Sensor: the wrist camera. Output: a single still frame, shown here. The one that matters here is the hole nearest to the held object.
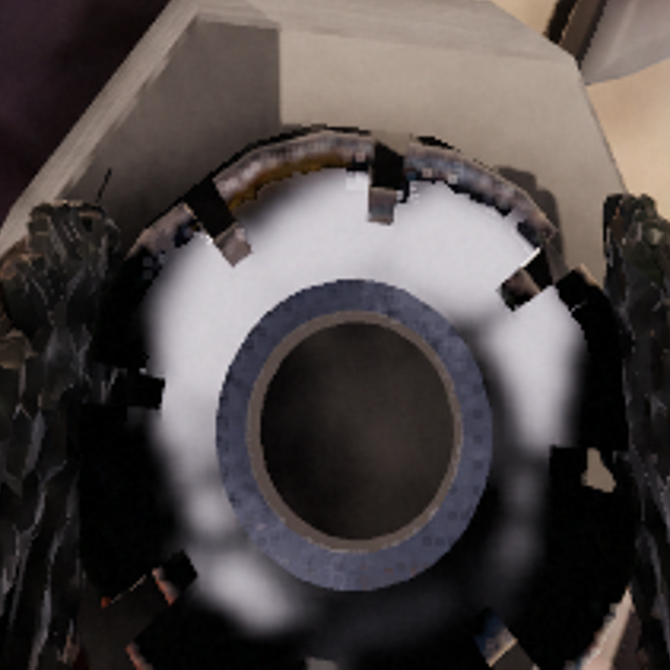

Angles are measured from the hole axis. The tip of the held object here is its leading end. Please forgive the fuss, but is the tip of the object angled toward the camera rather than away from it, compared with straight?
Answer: No
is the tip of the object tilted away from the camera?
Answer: yes
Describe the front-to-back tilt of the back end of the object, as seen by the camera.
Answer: Leaning toward the camera
